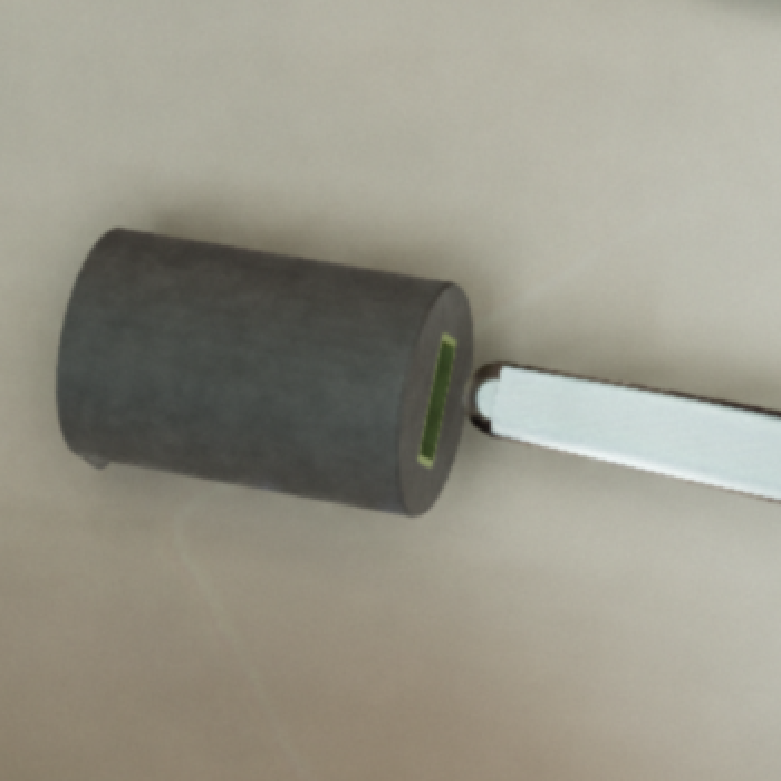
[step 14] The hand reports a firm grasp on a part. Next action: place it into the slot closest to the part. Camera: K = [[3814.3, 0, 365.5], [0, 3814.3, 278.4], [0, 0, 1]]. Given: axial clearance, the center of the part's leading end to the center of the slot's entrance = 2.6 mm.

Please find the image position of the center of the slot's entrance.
(437, 400)
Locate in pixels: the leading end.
(463, 392)
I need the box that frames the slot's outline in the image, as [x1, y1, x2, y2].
[419, 339, 455, 460]
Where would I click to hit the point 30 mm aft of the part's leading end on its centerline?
(692, 436)
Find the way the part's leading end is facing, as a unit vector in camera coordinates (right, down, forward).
[-0.94, -0.17, 0.30]
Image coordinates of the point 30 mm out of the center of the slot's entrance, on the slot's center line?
(668, 440)
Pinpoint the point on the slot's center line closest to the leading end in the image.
(456, 404)
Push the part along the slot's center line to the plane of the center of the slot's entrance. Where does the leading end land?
(443, 389)
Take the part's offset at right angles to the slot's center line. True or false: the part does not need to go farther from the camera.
True
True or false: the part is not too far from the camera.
False
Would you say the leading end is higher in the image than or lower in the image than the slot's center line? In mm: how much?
higher, 2 mm
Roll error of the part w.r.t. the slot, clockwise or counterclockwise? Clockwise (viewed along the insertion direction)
counterclockwise
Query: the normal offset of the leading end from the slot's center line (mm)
3 mm
